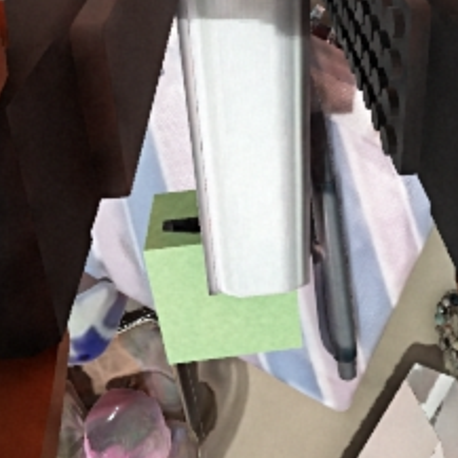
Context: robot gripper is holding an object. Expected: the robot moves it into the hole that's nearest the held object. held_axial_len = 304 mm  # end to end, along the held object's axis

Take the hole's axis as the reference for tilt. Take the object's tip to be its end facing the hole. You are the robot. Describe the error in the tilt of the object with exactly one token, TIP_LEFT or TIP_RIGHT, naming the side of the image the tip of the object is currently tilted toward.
TIP_LEFT
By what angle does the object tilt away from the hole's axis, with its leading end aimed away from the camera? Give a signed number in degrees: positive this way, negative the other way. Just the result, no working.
4
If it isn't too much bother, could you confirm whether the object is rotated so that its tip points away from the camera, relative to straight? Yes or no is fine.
Yes
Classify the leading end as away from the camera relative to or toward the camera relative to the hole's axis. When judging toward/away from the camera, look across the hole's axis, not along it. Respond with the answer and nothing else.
toward
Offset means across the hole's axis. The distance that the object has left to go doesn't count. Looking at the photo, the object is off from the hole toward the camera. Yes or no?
Yes
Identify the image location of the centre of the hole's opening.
x=217, y=222
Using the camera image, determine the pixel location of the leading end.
x=259, y=290
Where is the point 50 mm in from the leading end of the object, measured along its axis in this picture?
x=252, y=167
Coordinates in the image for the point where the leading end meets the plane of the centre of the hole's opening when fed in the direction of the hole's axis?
x=260, y=297
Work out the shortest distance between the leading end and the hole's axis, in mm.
32.6 mm
